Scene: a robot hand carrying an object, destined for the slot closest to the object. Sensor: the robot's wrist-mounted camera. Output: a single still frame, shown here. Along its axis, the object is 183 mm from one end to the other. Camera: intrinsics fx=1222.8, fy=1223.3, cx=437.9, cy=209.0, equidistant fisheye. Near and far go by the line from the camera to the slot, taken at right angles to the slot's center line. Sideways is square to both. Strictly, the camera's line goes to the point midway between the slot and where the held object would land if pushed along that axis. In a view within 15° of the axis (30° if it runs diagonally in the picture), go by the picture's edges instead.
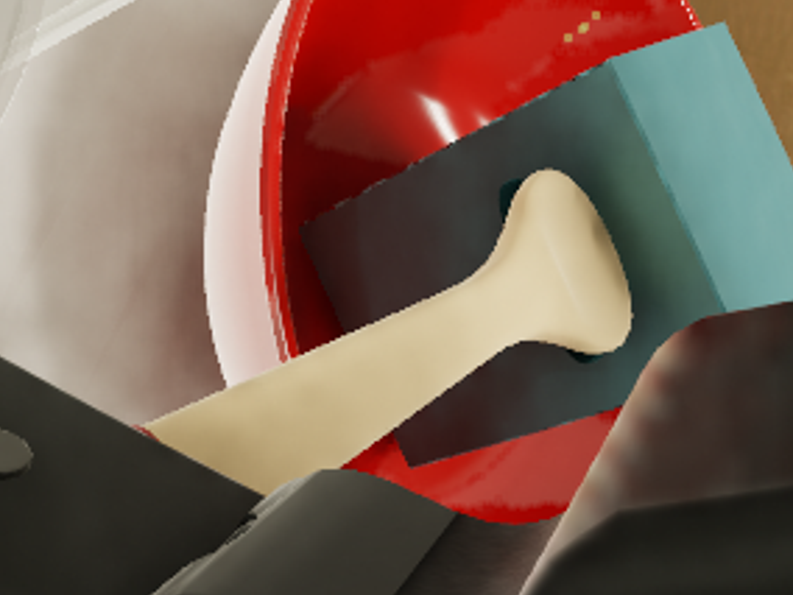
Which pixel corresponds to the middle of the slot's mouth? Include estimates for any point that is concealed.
[551, 271]

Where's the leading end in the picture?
[604, 243]

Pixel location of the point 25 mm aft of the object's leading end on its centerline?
[554, 273]

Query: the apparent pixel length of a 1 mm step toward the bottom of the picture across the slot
5.9

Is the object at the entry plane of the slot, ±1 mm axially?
yes

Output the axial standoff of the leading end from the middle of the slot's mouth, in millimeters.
0.4

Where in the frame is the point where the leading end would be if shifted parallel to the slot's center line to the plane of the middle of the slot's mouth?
[605, 242]

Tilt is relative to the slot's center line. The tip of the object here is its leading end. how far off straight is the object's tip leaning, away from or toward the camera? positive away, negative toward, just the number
+14.2°

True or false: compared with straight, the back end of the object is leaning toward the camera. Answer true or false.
true

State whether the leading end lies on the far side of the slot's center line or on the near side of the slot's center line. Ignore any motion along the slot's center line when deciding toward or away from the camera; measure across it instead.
near side

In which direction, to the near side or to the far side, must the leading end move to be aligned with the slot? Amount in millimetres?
12.7 mm to the far side
